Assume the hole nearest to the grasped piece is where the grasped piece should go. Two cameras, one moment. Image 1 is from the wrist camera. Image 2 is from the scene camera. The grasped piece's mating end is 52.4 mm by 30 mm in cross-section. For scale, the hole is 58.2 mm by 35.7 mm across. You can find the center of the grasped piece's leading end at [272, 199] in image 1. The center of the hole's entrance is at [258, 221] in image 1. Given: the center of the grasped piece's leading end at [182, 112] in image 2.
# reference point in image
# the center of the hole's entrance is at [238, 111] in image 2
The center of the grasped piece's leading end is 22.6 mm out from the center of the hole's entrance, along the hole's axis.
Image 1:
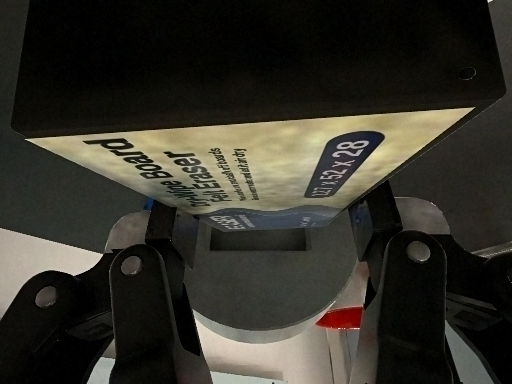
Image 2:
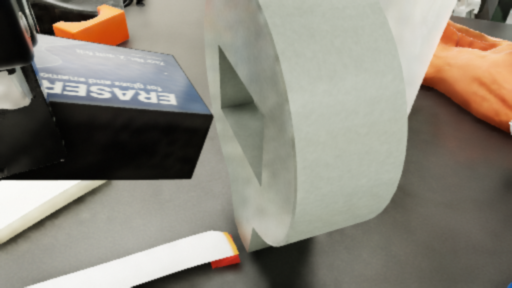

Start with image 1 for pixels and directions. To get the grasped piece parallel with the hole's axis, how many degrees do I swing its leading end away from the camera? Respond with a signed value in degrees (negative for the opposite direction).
-22
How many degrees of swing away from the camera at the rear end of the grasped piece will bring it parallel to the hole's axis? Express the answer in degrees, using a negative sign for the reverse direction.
22
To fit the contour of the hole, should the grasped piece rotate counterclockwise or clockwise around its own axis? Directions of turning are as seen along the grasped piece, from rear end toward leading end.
Clockwise
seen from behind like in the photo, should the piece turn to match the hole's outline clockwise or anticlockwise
clockwise
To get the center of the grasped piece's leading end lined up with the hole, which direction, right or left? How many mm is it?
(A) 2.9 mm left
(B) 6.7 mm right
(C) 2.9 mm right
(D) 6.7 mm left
D
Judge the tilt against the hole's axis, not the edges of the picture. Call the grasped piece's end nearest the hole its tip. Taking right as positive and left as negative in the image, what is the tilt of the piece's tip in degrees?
3°
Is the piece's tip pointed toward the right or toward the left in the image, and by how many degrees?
Toward the right, 3°
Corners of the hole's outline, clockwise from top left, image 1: [210, 194], [306, 195], [312, 251], [204, 250]
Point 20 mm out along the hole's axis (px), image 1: [259, 202]
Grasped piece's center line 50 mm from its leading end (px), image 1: [269, 173]
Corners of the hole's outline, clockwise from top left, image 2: [217, 42], [264, 116], [261, 188], [221, 108]
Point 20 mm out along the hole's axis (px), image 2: [191, 120]
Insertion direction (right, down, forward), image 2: [0.94, -0.21, 0.27]
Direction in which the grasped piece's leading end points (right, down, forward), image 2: [0.83, 0.04, 0.55]
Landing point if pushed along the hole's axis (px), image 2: [233, 103]
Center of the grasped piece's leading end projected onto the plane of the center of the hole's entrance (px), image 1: [270, 221]
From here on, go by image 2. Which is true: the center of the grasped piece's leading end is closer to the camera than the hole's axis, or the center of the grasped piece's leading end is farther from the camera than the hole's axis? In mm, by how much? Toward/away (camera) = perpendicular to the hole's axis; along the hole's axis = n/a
Farther, 5.5 mm
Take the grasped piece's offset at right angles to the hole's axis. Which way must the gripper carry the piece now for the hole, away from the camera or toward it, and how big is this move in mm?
Toward the camera, 5.5 mm.
